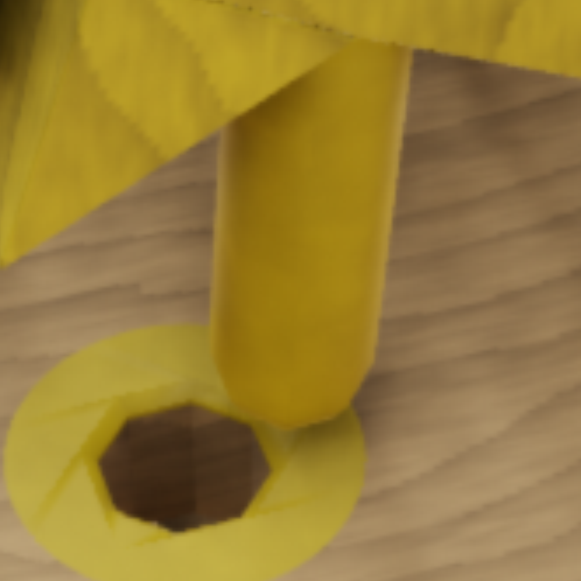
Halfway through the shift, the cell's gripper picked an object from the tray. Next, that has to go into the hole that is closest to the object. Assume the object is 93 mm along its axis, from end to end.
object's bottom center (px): (288, 379)
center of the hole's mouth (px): (183, 455)
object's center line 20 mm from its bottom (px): (305, 196)
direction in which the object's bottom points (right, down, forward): [0.06, 0.59, 0.80]
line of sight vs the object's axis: 34.5 degrees
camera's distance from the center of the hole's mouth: 21.6 cm
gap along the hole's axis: 3.4 mm
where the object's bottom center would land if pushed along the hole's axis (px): (289, 413)

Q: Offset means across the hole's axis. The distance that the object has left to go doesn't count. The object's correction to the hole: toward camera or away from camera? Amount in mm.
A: Toward camera, 3.6 mm.

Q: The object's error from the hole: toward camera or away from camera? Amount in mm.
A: Away from camera, 3.6 mm.

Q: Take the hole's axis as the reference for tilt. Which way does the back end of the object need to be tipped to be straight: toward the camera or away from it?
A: The back end needs to be tipped away from the camera.

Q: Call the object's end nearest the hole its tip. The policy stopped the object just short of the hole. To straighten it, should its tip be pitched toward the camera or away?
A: Its tip should be pitched toward the camera.
